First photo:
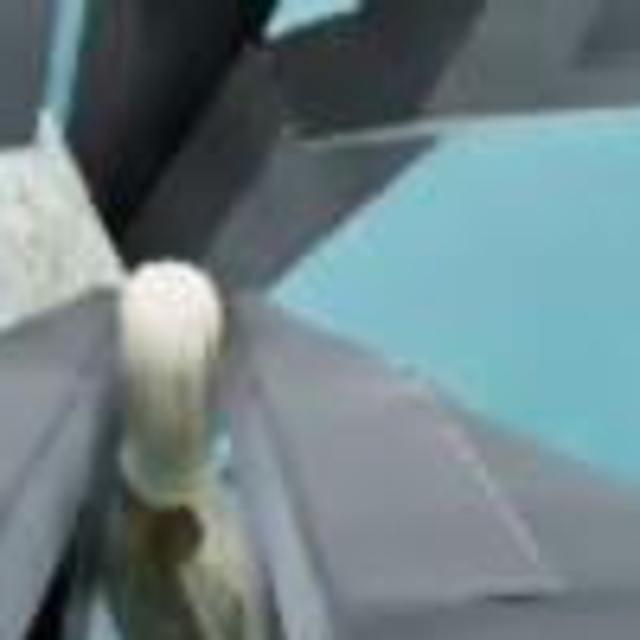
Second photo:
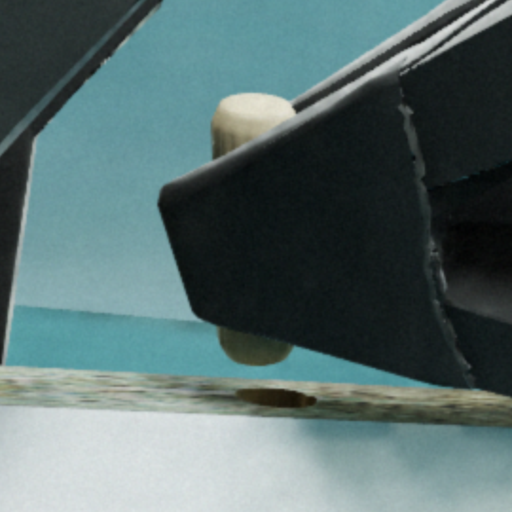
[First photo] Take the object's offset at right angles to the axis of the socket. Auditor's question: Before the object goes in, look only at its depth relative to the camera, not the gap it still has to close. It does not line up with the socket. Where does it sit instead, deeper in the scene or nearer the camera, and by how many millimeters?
Deeper in the scene, 1.7 mm

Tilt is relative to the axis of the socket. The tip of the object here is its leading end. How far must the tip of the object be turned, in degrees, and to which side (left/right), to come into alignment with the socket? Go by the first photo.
14 degrees, left

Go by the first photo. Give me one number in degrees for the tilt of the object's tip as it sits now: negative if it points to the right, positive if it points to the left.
-14°

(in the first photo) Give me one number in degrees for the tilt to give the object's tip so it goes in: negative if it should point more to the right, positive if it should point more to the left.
+14°

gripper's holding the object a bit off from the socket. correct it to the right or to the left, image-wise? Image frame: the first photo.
to the right

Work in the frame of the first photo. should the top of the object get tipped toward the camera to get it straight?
no
